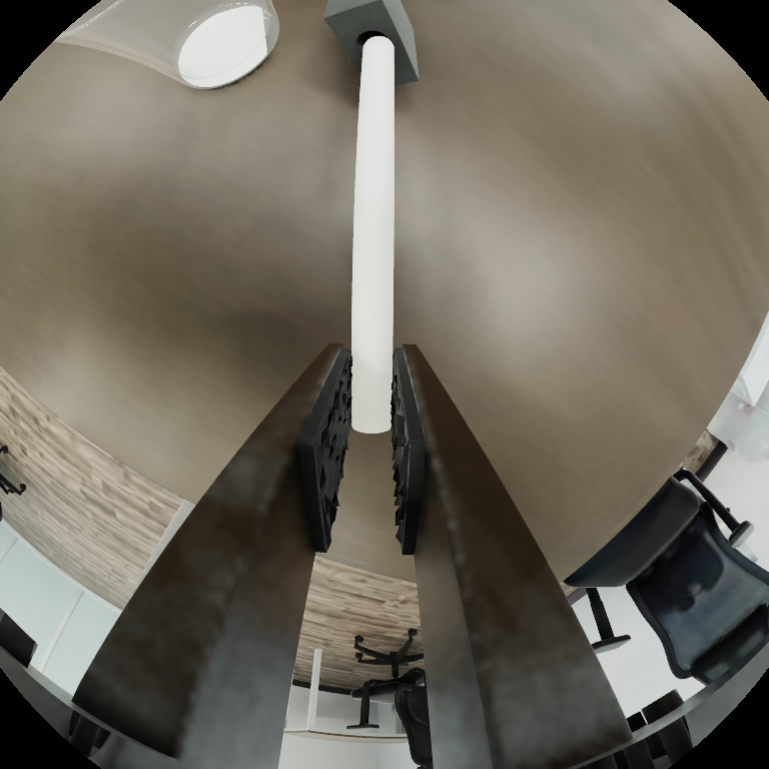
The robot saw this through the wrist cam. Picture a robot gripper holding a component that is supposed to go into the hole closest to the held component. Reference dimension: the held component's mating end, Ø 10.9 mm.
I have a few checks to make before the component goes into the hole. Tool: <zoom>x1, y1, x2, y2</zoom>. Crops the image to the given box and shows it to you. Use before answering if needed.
<zoom>330, 10, 440, 120</zoom>
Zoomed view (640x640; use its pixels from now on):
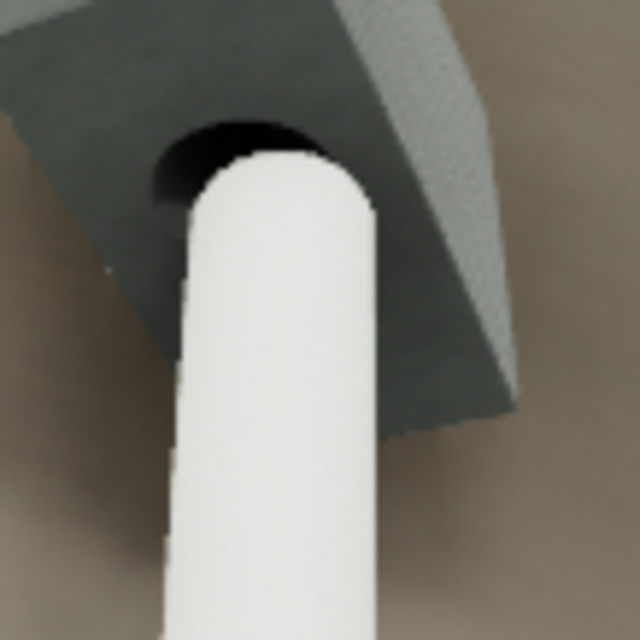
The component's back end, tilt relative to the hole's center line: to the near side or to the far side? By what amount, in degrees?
far side, 10 deg
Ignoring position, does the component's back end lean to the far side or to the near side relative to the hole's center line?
far side
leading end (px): [283, 194]
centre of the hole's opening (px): [245, 189]
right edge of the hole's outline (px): [341, 192]
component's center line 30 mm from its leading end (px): [272, 509]
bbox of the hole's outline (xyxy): [150, 120, 341, 256]
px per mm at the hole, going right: 16.4
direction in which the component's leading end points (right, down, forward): [0.01, -0.99, -0.17]
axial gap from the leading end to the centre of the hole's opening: 0.15 cm
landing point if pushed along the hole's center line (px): [283, 184]
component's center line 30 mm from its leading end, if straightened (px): [276, 445]
